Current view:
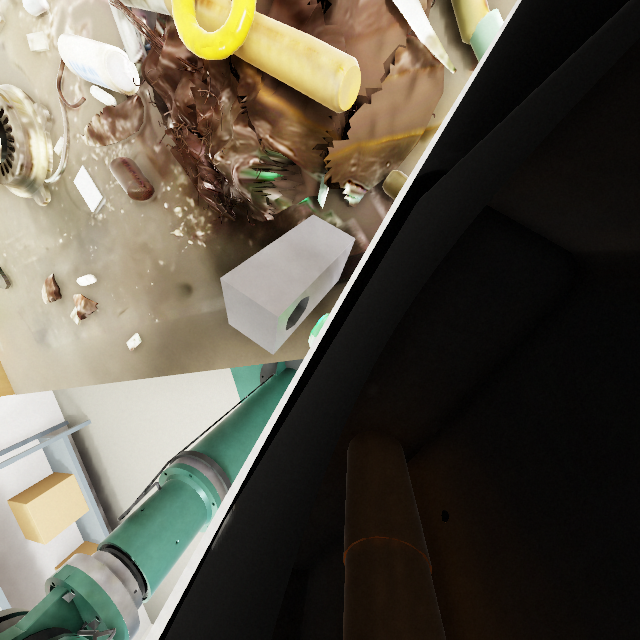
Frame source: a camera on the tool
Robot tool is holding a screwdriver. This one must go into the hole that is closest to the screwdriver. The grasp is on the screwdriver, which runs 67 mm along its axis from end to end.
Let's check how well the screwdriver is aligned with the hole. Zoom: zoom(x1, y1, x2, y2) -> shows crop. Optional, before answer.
zoom(260, 290, 360, 390)
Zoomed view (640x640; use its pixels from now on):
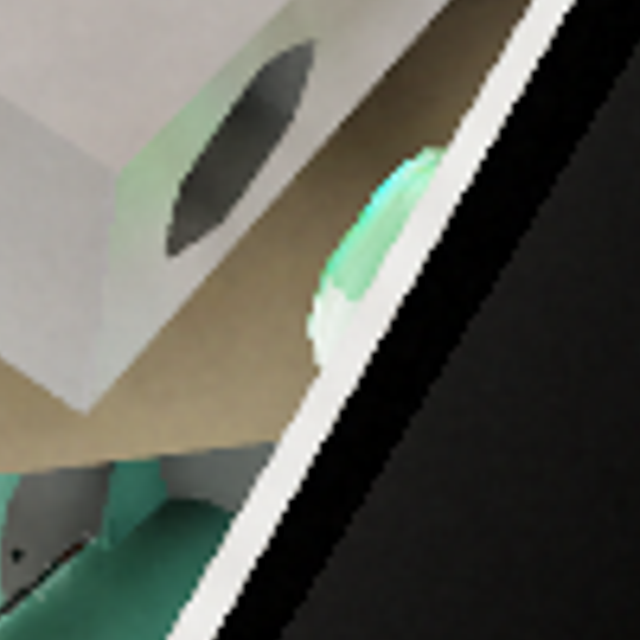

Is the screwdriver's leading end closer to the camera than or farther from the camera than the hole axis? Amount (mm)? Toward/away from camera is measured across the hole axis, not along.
Can't tell exactly from this view: probably between 6.0 mm closer and 5.0 mm farther. I'd look again from closer, or from another side.
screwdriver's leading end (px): (364, 233)
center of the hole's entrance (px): (242, 149)
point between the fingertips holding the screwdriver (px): (588, 322)
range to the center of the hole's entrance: 13.9 cm
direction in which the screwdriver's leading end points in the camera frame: [-0.81, -0.54, 0.22]
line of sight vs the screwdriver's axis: 78°
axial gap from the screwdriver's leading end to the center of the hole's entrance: 14.2 mm
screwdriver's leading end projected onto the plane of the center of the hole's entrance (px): (241, 152)
